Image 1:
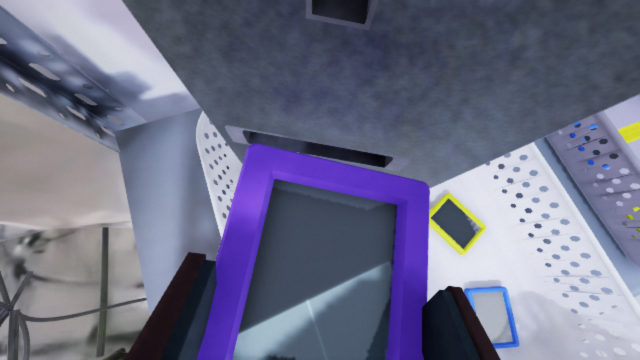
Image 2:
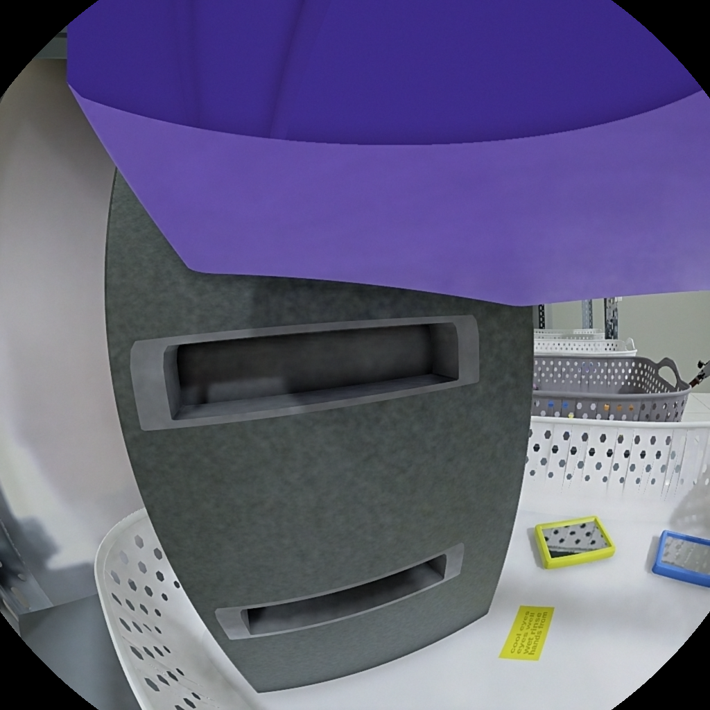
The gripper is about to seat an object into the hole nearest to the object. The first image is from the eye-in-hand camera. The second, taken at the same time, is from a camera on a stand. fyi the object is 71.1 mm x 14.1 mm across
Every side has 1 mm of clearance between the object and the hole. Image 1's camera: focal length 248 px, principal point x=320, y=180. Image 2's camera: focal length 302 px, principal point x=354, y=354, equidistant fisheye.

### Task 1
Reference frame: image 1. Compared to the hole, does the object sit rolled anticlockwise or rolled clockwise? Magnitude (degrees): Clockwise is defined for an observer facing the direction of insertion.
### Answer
7 degrees clockwise
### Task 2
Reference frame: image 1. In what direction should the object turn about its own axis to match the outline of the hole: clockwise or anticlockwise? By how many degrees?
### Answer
7 degrees anticlockwise
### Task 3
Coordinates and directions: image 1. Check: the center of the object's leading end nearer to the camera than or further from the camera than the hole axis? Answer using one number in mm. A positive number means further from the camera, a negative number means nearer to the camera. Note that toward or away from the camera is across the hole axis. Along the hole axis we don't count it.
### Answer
-22.1
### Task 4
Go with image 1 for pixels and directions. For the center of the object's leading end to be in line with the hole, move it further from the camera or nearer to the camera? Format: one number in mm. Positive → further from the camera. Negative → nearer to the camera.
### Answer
22.1
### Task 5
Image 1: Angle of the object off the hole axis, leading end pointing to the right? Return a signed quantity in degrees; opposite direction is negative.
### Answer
0
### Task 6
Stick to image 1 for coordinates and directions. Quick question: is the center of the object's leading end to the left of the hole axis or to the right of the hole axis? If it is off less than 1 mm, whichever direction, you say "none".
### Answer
Right
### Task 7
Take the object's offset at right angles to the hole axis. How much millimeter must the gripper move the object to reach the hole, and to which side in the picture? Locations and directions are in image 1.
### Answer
11.0 mm to the left
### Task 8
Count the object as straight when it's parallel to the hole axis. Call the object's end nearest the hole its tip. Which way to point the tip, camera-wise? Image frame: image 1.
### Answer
Toward the camera.
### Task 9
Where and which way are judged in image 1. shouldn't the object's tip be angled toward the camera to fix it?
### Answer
yes
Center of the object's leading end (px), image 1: x=340, y=167
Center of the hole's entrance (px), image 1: x=317, y=149
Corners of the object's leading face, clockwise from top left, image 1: x=248, y=138, x=432, y=181, x=412, y=189, x=251, y=154
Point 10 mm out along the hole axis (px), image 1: x=314, y=168
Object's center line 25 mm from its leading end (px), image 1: x=330, y=230
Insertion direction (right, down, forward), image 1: [0.16, -0.95, 0.26]
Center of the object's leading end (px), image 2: x=393, y=251
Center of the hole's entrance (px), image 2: x=328, y=366
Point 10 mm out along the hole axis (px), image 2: x=342, y=373
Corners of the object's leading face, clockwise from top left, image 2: x=205, y=196, x=514, y=252, x=517, y=307, x=193, y=273
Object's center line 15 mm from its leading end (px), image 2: x=439, y=225
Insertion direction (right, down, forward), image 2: [-0.34, -0.09, 0.93]
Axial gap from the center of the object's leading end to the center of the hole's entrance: 14.6 mm
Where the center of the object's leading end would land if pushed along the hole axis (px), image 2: x=364, y=265
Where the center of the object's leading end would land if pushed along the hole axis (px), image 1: x=345, y=133
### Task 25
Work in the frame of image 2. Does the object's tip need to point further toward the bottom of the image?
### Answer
No
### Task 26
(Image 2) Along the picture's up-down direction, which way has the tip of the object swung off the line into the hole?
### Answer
Downward
